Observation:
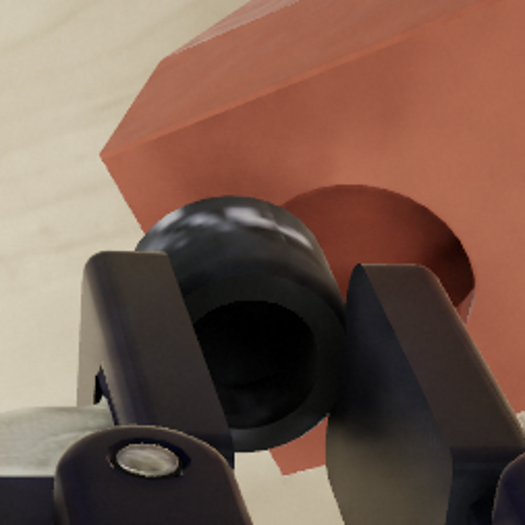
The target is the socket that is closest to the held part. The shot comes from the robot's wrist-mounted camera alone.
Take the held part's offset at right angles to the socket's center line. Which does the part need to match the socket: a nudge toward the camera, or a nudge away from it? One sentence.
It needs a nudge away from the camera.

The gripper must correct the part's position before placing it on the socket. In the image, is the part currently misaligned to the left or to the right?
To the left

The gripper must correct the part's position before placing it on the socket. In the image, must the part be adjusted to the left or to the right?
To the right

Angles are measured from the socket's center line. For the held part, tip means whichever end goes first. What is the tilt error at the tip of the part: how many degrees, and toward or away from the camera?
12.3° away from the camera

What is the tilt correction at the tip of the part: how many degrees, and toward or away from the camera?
12.3° toward the camera

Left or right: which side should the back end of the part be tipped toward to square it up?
Left

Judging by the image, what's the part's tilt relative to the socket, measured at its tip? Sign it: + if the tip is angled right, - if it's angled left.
-17.0°

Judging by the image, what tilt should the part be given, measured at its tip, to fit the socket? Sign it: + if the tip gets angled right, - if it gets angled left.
17.0°
